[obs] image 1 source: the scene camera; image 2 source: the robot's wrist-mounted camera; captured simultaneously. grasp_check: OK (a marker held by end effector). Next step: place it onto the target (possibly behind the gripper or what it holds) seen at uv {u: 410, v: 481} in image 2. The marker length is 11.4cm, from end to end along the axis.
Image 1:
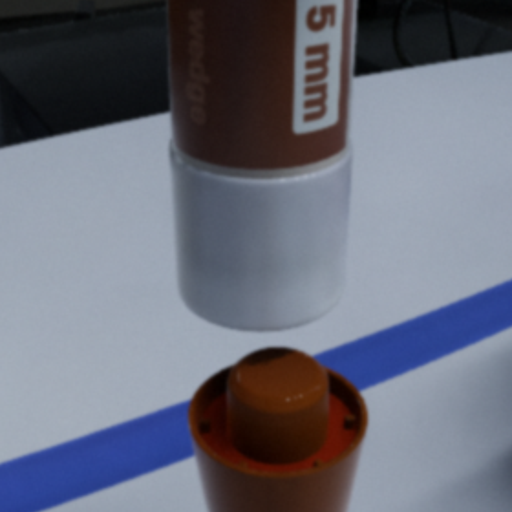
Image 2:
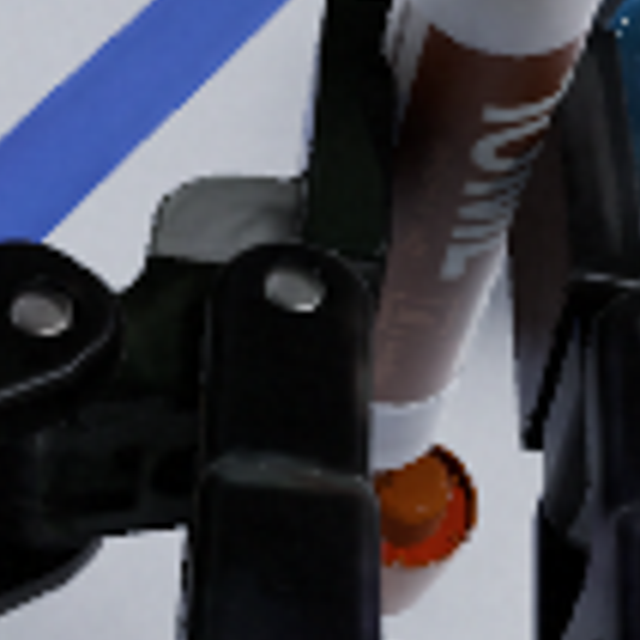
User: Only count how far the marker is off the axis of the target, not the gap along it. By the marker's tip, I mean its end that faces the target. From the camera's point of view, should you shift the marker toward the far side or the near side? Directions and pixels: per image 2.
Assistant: The near side
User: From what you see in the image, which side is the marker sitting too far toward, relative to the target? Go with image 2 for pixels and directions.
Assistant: The left
